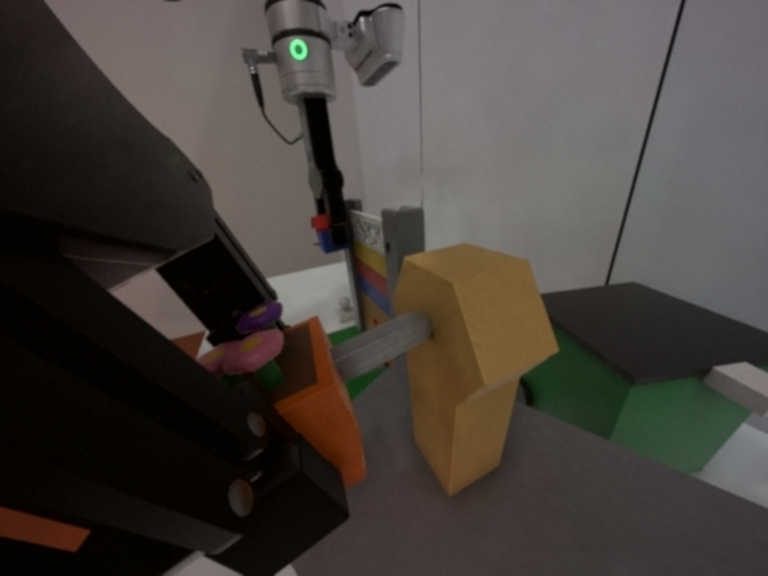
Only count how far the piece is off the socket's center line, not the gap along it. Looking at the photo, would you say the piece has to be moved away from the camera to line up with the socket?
Yes

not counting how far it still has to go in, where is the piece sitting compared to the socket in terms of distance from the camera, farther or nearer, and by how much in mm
nearer, 8.1 mm

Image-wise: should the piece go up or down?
Down

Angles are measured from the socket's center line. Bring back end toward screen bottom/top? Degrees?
Toward screen top, 7°

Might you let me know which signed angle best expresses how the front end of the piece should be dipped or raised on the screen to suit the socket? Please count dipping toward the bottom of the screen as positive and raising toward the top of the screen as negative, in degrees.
+7°

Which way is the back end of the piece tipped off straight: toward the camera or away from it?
The back end is tipped away from the camera.

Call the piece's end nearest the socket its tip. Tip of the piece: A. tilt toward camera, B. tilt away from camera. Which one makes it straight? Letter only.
B
